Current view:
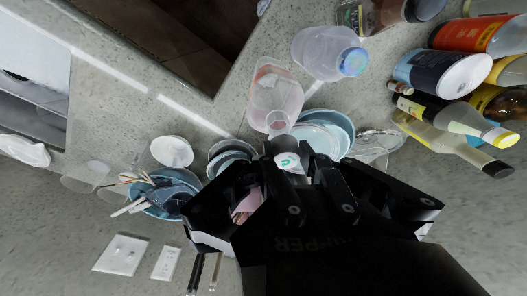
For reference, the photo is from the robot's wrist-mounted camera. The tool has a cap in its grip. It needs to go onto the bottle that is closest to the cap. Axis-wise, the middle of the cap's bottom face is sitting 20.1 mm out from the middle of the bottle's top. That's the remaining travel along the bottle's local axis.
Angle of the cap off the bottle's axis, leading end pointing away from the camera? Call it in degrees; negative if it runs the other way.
-13

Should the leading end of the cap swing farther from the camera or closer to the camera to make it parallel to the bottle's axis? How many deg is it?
farther, 13°

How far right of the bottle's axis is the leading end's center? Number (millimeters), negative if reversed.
0.9

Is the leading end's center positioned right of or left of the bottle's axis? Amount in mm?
right, 0.9 mm

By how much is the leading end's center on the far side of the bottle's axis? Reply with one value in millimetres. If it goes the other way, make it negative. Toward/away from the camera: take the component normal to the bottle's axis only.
8.1

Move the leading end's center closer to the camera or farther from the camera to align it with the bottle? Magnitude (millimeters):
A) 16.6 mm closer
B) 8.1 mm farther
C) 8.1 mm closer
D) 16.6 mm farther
C
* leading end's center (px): (282, 144)
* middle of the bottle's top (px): (279, 129)
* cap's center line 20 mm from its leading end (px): (285, 158)
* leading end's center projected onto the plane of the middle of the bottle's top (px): (280, 135)
